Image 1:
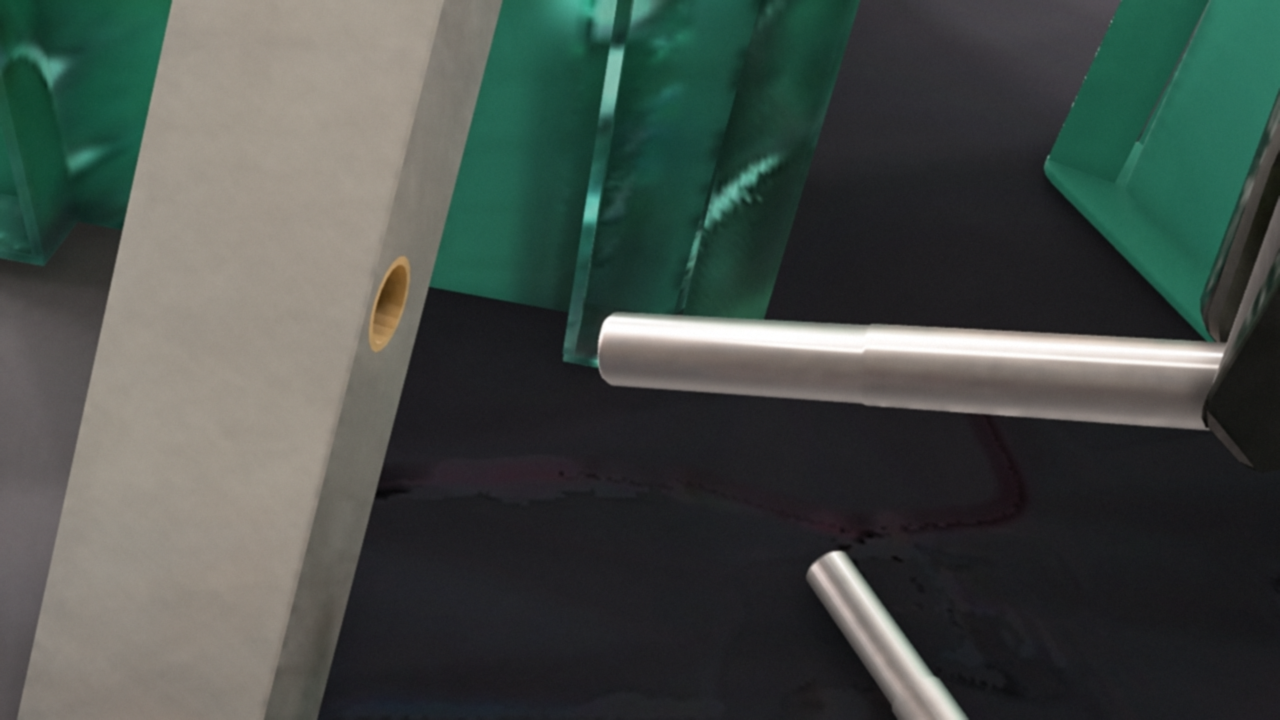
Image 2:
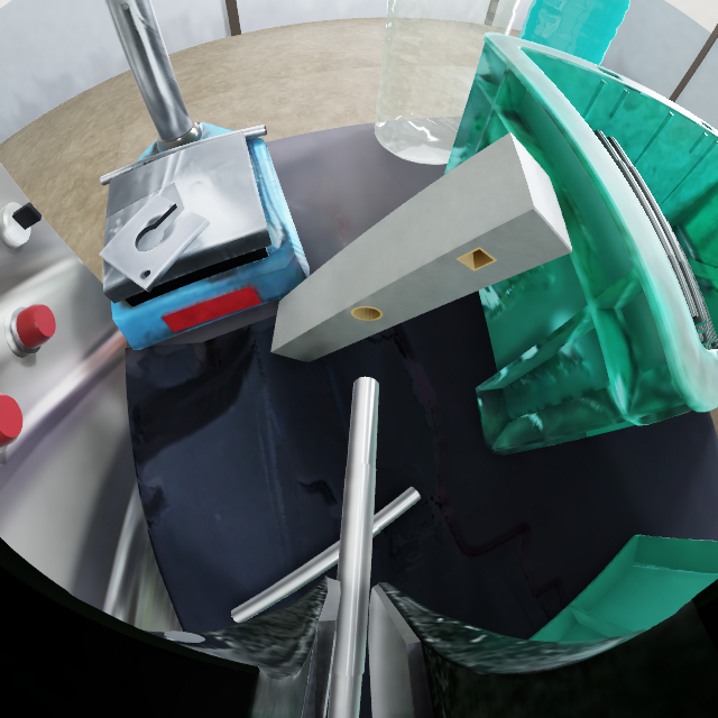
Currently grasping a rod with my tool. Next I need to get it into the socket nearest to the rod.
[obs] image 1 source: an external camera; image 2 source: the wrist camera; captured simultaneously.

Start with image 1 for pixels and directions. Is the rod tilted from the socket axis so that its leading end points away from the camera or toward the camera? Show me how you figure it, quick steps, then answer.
If it were straight, the rod would be seen about 83° from end-on
It's seen about 71° from end-on
Its rear end leans 83 - 71 = 12° toward the camera, so its leading end points away from the camera
Final answer: away
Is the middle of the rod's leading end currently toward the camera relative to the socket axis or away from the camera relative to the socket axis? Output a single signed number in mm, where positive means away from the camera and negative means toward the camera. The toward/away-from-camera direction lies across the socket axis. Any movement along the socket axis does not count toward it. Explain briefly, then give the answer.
Image 1: leading end at [607, 348], socket at [390, 304]
Image 2: leading end at [366, 382], socket at [366, 313]
Let g be the gap along the axis, d the offset away from image 1's camera, and s the offset downward in image 1
s ≈ -2.9 mm
In image 1 it looks 29.4 mm out along the axis: 0.96 g + 0.29 d = 29.4
In image 2 it looks 1.7 mm across the axis (right is positive): 0.71 d - 0.71 s = 1.7
Solving: g = 30.8 mm, d = -0.5 mm
Final answer: -0.5
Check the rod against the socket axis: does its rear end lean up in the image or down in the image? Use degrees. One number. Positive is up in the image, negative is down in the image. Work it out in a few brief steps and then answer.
Leading end at [607, 348]
50 mm back along its center line: [990, 372]
If it were straight, that would be at [967, 457]
The difference has a component of 84.2 px up in the image
At about 7.81 px/mm, that's 84.2 / 7.81 = 10.8 mm
Its rear end leans asin(10.8 / 50) = 12° that way, so its leading end points down in the image
Final answer: +12
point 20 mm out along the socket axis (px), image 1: [526, 345]
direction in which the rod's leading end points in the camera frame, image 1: [-0.95, -0.06, 0.29]
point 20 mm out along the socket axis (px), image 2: [363, 357]
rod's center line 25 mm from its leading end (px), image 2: [362, 441]
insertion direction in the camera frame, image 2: [0.07, -0.95, 0.32]
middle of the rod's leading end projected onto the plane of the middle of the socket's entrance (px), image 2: [371, 311]
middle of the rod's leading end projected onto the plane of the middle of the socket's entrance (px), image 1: [395, 283]
